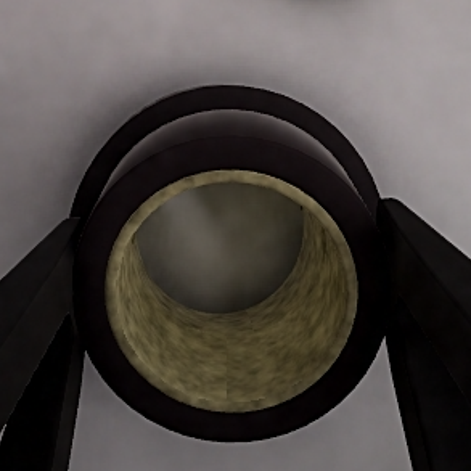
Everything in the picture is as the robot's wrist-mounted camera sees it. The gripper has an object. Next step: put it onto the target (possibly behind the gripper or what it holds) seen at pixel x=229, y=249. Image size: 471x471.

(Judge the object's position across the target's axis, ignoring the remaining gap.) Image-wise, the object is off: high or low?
High

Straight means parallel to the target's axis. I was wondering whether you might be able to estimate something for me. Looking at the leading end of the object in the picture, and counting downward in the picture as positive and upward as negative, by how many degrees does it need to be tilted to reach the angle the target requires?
+10°

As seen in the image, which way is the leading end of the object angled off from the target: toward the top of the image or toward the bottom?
top

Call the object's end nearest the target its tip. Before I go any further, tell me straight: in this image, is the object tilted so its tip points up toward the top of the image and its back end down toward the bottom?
Yes

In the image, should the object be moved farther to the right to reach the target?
Yes

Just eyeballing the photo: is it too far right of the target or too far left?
It's too far left.

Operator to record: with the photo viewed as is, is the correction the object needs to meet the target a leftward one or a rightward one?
Rightward

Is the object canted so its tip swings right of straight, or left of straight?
Right

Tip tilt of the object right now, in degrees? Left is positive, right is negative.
-5°
